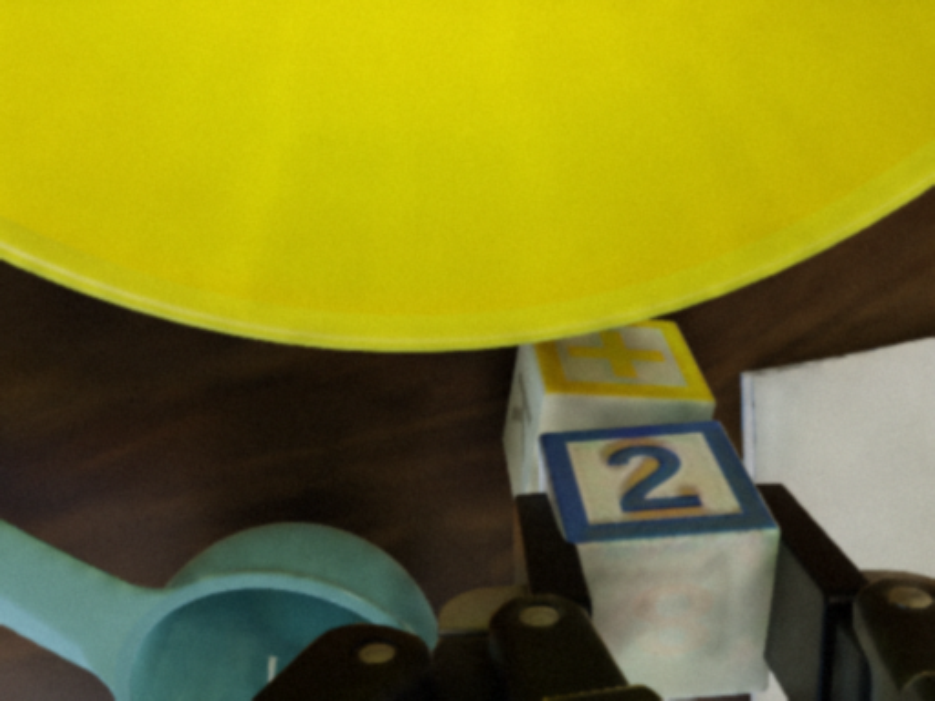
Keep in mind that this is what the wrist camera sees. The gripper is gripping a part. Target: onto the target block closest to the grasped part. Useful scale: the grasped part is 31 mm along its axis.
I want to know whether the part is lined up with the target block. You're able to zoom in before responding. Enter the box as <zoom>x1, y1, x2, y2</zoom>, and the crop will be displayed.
<zoom>380, 331, 750, 701</zoom>
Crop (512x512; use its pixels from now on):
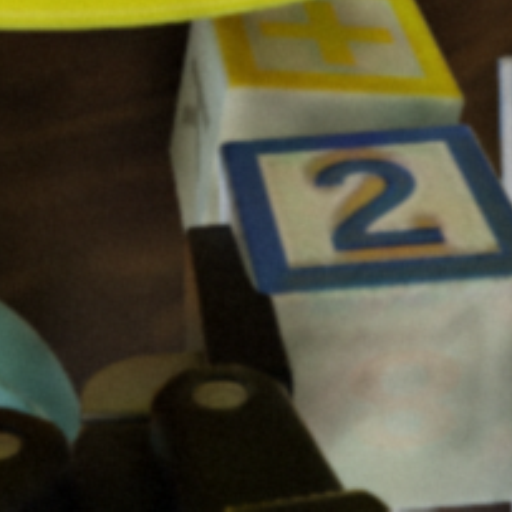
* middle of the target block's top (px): [325, 191]
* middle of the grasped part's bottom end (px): [343, 236]
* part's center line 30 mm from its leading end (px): [398, 402]
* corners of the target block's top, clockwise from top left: [225, 84], [468, 97], [415, 287], [190, 280]
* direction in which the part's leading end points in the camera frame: [-0.05, -0.44, 0.90]
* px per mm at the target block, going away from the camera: 6.3
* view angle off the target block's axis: 39°
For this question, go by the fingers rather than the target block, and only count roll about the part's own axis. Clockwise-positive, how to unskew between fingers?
+3°
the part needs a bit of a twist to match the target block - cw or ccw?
cw
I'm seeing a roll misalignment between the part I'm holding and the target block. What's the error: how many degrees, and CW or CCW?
10° CCW
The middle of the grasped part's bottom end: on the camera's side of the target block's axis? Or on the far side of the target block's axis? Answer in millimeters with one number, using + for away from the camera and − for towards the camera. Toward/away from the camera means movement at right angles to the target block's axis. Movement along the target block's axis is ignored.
+2.3
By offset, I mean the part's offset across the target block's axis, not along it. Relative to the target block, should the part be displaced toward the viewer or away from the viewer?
Toward the viewer
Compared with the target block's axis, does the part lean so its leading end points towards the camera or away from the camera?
away
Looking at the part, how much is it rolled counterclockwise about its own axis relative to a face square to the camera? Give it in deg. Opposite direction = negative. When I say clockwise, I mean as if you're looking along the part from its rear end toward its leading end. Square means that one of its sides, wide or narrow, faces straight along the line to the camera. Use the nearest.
-15
